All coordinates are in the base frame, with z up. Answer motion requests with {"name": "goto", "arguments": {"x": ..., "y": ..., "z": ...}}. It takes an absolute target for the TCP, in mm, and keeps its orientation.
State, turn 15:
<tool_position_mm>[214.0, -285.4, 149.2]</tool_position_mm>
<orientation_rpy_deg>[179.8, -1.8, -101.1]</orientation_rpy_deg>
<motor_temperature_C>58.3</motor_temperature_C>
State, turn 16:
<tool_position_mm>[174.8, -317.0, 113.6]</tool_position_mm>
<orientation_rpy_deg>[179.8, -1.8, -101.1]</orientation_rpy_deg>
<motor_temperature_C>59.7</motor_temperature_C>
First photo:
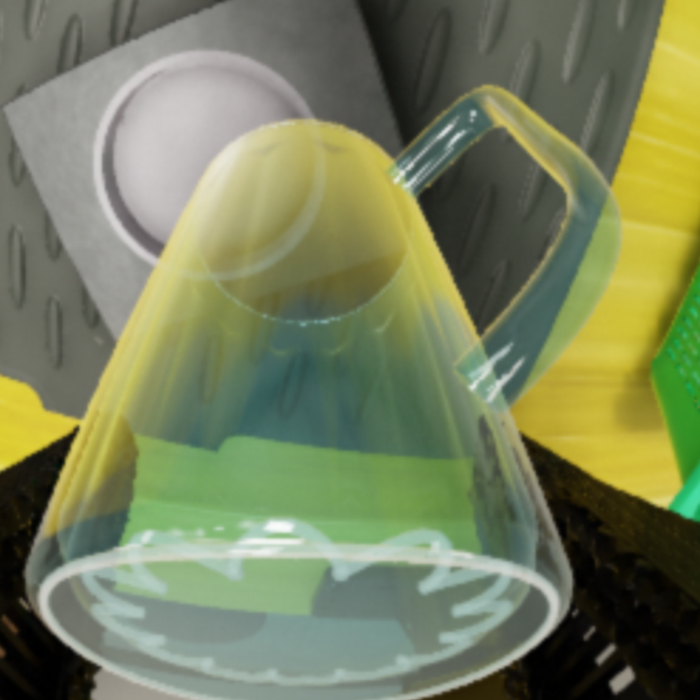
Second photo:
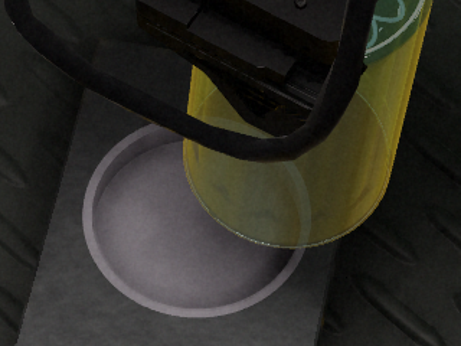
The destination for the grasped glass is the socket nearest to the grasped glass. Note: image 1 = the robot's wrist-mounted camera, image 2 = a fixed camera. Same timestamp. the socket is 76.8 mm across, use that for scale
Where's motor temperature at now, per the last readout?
59.7 C
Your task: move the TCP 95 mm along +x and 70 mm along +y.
{"name": "goto", "arguments": {"x": 269.8, "y": -247.0, "z": 113.6}}
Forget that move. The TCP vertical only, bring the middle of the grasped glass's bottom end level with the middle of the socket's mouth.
{"name": "goto", "arguments": {"x": 174.8, "y": -317.0, "z": 103.2}}
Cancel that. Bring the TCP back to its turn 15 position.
{"name": "goto", "arguments": {"x": 214.0, "y": -285.4, "z": 149.2}}
